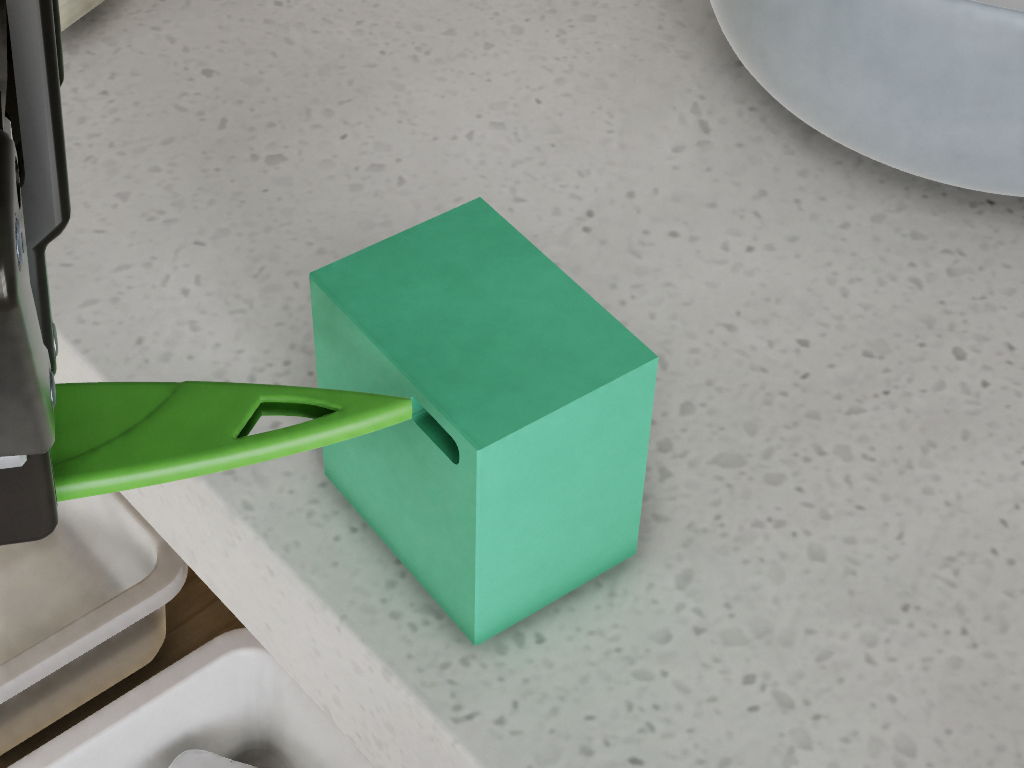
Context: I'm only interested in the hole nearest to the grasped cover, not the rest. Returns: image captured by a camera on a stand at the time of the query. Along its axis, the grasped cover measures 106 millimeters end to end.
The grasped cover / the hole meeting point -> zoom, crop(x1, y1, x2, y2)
crop(90, 268, 590, 768)
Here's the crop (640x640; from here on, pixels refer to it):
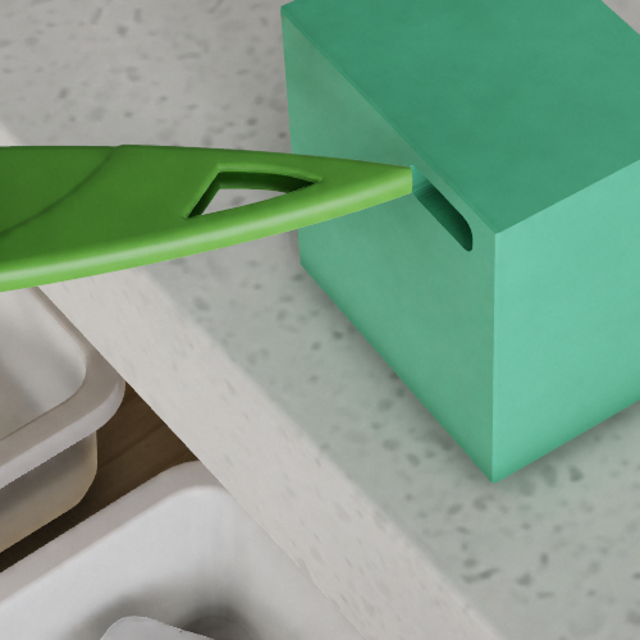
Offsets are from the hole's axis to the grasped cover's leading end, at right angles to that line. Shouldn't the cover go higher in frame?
No
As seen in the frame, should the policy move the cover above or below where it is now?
Below
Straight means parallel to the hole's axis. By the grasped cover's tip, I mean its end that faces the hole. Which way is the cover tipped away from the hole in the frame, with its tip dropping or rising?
dropping
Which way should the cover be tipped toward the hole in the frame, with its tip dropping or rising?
rising
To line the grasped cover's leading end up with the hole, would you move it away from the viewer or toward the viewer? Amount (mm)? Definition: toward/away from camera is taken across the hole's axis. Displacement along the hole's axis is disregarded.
9 mm away
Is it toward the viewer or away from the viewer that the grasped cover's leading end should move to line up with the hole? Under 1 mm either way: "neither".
Away
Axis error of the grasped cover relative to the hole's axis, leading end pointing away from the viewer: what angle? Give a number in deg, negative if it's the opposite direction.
-16.5
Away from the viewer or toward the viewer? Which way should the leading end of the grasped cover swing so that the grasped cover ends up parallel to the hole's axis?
Away
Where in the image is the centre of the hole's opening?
[440, 207]
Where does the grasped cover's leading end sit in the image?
[411, 180]
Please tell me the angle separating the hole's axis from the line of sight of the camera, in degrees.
67.4
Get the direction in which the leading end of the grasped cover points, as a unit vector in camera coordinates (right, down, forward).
[0.99, -0.07, 0.15]
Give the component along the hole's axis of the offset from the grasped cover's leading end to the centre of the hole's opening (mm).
6
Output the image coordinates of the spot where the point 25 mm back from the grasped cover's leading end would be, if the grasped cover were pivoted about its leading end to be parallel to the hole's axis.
[250, 260]
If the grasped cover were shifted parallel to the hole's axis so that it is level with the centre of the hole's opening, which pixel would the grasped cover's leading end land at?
[447, 162]
